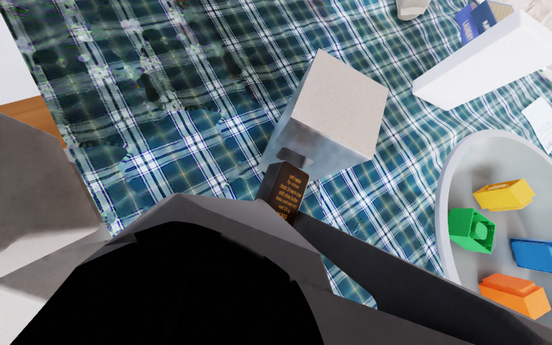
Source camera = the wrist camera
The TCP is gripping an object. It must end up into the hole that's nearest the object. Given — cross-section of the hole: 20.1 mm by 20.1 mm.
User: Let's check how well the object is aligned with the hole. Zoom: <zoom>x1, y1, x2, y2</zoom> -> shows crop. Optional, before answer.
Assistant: <zoom>250, 120, 370, 240</zoom>
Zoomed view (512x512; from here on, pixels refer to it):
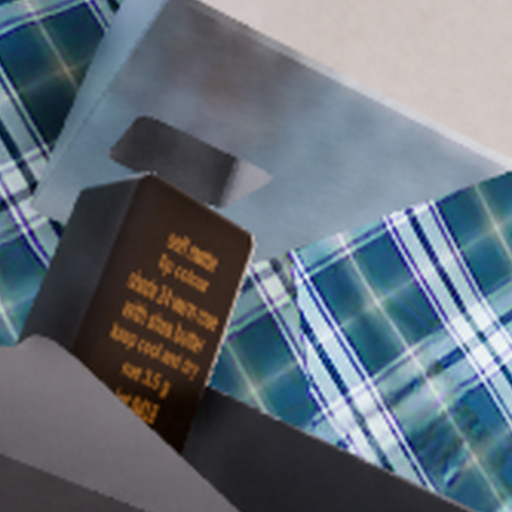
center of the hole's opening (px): (184, 166)
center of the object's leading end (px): (168, 207)
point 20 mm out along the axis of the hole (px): (136, 294)
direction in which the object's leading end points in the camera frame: [0.36, -0.89, 0.27]
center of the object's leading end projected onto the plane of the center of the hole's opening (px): (187, 156)
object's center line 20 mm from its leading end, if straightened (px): (116, 345)
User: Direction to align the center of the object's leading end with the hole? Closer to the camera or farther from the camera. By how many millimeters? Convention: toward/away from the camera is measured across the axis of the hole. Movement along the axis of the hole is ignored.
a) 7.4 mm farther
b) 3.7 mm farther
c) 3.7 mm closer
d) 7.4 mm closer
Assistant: b
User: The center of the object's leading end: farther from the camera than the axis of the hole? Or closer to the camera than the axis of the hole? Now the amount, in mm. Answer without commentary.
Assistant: closer, 3.7 mm
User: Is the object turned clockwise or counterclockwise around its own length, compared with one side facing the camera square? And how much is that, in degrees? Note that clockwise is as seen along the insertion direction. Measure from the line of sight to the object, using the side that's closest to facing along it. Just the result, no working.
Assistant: clockwise, 29.5°
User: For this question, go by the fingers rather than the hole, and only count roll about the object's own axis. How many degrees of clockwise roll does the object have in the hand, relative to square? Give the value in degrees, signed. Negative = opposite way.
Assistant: 15.8
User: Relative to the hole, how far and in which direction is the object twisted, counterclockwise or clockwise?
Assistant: It's twisted 17.0° clockwise.
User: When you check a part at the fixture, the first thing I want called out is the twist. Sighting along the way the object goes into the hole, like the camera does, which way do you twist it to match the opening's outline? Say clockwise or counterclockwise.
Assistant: counterclockwise
